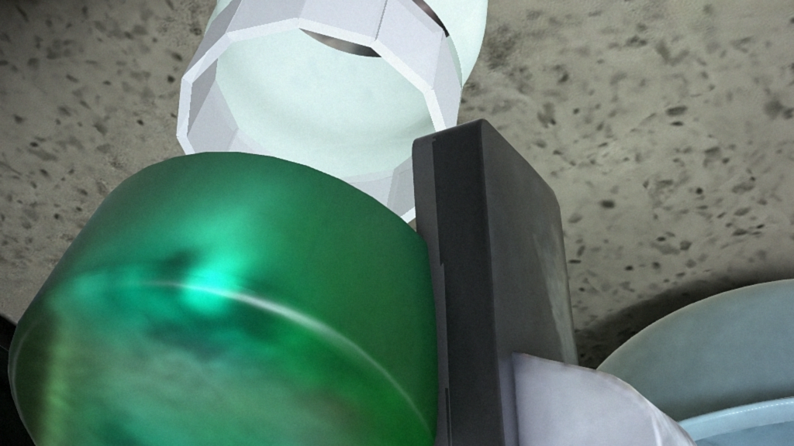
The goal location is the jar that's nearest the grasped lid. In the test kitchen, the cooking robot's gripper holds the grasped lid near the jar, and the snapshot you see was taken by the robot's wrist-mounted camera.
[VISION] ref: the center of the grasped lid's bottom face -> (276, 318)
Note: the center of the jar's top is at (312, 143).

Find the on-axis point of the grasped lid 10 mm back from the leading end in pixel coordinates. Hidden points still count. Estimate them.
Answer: (243, 389)
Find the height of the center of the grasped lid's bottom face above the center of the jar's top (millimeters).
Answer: 31.5 mm
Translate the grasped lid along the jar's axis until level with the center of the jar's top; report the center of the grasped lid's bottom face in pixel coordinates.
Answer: (330, 138)
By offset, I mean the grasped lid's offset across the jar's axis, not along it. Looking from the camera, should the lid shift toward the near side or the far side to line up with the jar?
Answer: Far side
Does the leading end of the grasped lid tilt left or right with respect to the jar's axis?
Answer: right
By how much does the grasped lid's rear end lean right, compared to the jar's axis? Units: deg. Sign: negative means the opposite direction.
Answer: -6
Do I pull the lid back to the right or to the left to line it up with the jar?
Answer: left
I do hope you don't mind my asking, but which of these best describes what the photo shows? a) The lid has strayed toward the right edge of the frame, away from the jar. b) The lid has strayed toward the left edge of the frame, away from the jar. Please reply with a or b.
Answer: a
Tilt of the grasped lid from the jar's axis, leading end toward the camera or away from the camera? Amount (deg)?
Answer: away, 2°
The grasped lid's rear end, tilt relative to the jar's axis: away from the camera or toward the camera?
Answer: toward
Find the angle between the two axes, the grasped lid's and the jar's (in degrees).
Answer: 6°
